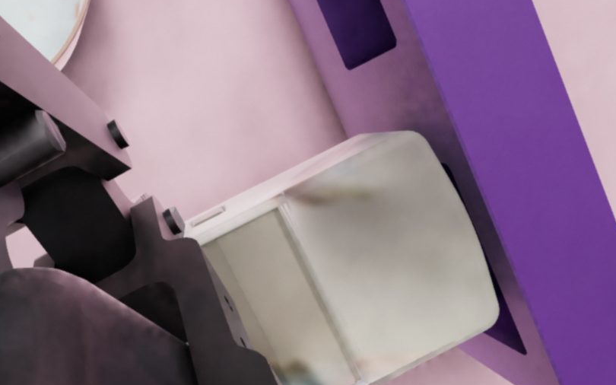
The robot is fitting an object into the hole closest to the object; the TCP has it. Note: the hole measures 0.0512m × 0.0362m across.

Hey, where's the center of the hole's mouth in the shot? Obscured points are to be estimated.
x=450, y=250

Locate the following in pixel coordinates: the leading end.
x=439, y=212

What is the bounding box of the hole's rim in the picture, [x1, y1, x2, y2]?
[386, 162, 529, 358]

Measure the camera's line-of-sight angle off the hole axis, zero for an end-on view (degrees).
69.4°

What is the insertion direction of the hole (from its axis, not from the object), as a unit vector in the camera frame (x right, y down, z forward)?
[0.90, -0.44, 0.05]

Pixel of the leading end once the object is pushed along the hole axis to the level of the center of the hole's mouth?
x=447, y=208

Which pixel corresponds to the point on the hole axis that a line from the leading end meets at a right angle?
x=443, y=254

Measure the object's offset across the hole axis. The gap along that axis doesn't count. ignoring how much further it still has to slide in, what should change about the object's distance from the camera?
make it farther

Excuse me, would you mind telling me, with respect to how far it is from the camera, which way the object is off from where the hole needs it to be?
Too near the camera

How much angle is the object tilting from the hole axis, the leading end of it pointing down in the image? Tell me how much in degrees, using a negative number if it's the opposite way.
-0.4

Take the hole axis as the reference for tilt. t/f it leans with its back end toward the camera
false

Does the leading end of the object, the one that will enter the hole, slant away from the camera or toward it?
toward

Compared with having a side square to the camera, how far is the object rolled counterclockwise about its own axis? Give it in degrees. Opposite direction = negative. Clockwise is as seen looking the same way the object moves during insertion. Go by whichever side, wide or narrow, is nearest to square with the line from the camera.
-17.8

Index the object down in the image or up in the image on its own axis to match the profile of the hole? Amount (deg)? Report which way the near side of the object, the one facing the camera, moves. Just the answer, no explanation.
Up, 0.7°
